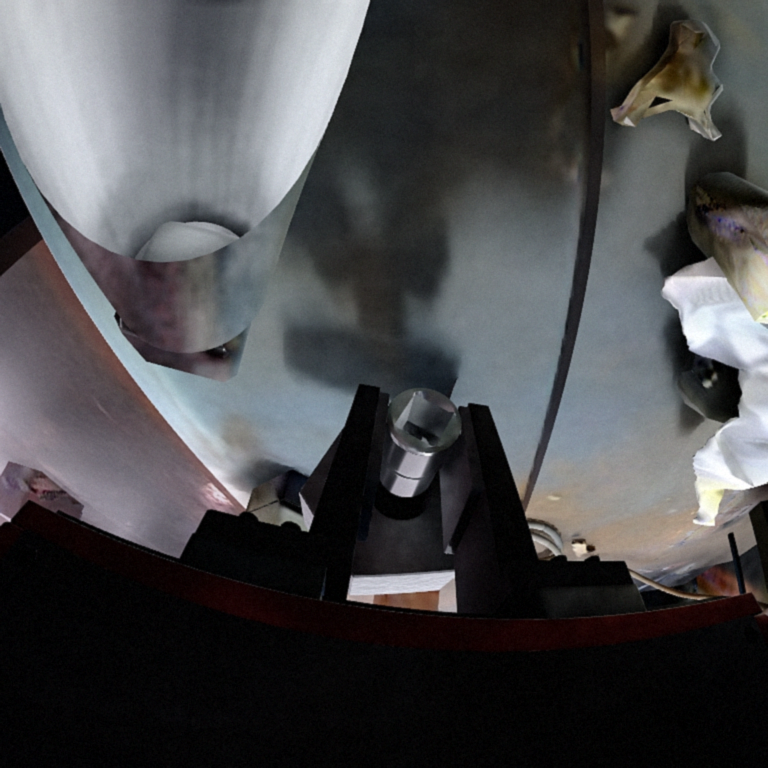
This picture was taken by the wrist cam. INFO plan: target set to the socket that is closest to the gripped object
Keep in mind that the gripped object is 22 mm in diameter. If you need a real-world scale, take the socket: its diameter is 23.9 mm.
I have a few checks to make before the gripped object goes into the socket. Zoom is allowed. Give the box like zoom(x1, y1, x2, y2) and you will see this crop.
zoom(300, 400, 490, 590)
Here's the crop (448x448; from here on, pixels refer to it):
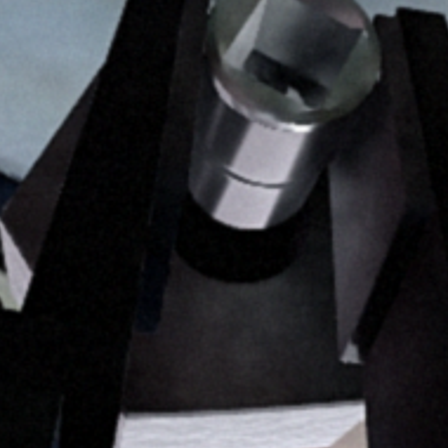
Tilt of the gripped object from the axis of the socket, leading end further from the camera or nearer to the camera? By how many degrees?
Further, 5°
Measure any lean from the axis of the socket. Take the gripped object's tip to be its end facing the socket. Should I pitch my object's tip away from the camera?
No.
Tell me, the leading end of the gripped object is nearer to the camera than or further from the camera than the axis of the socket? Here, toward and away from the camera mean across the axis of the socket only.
Further
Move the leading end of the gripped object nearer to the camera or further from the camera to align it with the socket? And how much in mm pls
Nearer, 4 mm
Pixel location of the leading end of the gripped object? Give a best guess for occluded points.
(248, 170)
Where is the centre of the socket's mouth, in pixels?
(236, 214)
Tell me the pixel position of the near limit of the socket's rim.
(214, 279)
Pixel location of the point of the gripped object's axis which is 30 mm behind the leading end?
(283, 75)
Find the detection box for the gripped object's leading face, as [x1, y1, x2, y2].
[184, 113, 311, 230]
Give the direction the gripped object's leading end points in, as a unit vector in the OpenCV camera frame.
[-0.10, 0.59, 0.80]
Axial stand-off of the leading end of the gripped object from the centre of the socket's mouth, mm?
8 mm
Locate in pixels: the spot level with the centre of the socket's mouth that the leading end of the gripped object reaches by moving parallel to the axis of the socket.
(240, 195)
